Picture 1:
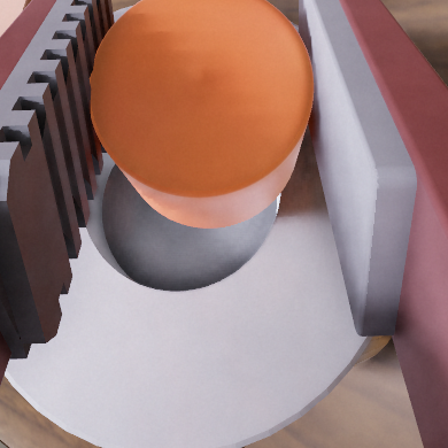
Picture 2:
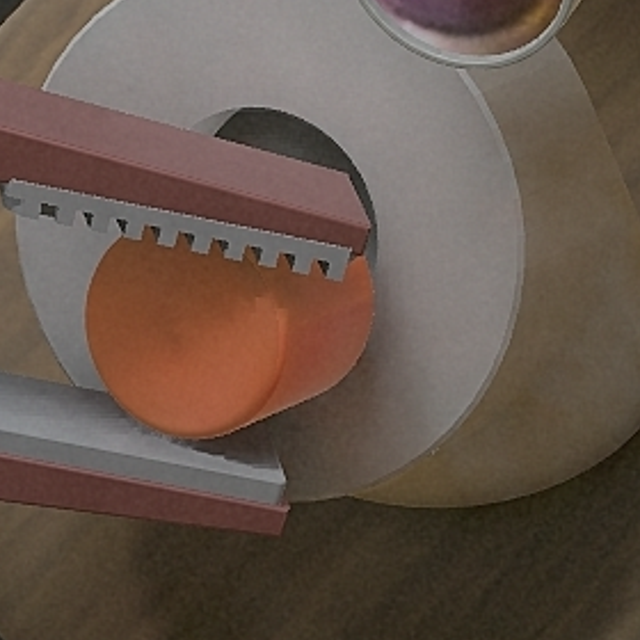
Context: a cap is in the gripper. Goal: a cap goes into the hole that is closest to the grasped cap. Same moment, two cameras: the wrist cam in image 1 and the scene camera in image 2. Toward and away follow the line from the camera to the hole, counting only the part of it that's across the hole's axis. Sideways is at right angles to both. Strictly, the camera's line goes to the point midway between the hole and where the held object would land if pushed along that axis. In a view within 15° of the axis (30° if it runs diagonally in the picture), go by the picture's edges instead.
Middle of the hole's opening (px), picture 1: [180, 179]
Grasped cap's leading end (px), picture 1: [210, 134]
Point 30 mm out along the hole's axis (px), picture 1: [152, 108]
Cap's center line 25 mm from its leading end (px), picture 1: [199, 74]
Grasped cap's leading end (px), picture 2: [273, 292]
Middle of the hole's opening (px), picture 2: [259, 232]
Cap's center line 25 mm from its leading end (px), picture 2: [178, 330]
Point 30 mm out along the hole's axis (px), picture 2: [157, 277]
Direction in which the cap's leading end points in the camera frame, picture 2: [0.48, -0.16, 0.86]
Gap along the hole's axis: 5 mm
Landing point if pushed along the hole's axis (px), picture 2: [287, 285]
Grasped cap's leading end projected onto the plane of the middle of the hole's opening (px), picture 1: [212, 143]

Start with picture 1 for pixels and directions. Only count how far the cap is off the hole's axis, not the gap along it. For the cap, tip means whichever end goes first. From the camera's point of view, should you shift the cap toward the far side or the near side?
The near side

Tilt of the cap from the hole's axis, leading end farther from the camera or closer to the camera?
Farther

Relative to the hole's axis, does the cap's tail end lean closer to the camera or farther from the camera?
Closer

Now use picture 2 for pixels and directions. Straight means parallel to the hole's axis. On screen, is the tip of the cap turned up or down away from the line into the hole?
down

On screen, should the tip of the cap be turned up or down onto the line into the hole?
up

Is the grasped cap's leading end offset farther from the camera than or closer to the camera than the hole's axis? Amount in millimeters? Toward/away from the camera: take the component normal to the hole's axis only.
0 mm
